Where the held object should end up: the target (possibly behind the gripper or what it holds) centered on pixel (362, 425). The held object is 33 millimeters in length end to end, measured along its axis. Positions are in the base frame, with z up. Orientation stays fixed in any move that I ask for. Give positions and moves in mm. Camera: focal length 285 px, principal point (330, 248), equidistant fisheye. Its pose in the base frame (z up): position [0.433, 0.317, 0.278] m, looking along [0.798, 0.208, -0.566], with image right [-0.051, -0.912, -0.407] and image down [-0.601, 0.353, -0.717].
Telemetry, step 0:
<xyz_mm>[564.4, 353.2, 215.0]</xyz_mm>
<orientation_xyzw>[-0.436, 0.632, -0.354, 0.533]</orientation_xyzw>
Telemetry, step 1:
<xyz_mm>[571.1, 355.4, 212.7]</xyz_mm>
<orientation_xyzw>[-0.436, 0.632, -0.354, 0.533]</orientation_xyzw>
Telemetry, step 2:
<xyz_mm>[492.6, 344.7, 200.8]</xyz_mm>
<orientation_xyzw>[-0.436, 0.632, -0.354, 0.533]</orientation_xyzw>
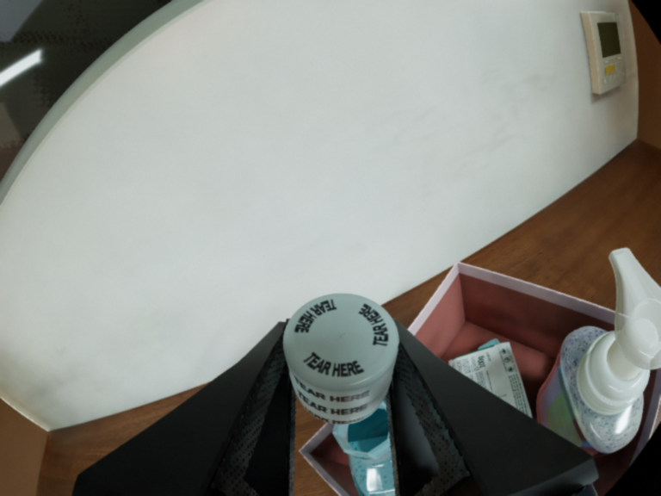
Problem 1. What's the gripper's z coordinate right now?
200.8

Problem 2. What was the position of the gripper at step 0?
[564.4, 353.2, 215.0]

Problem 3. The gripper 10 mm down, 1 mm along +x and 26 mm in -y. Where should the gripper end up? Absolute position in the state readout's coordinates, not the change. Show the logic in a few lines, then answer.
Now at [492.6, 344.7, 200.8]
Move by [1.0, -26.0, -10.0]
x: 492.6 + 1.0 = 493.6
y: 344.7 - 26.0 = 318.7
z: 200.8 - 10.0 = 190.8
So: [493.6, 318.7, 190.8]

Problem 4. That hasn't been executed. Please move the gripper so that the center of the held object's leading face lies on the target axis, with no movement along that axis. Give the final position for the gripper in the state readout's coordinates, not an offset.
[482.4, 345.6, 200.8]
